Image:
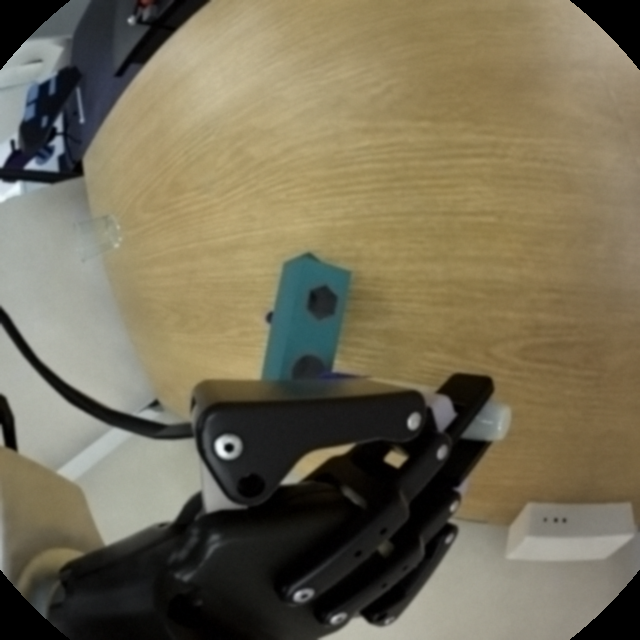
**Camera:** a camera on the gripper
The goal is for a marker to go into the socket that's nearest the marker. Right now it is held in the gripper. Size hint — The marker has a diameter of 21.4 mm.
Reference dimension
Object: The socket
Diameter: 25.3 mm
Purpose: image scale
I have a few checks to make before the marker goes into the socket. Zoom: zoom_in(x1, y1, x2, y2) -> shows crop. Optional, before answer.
zoom_in(290, 320, 400, 430)
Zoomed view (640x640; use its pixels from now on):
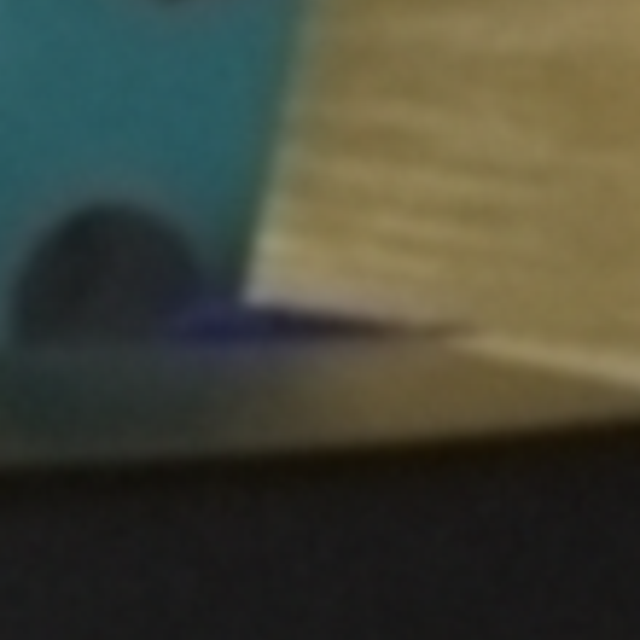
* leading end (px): (202, 364)
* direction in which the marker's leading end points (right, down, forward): [-0.54, 0.04, 0.84]
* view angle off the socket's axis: 28 degrees
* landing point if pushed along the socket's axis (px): (195, 360)
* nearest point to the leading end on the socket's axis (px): (114, 308)

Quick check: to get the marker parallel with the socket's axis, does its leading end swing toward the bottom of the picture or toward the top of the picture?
up

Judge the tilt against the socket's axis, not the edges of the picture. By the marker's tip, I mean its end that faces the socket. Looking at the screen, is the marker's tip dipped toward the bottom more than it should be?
Yes

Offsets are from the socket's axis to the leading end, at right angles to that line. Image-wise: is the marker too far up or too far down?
Too far down

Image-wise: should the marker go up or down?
Up

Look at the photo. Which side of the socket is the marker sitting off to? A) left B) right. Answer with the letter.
B
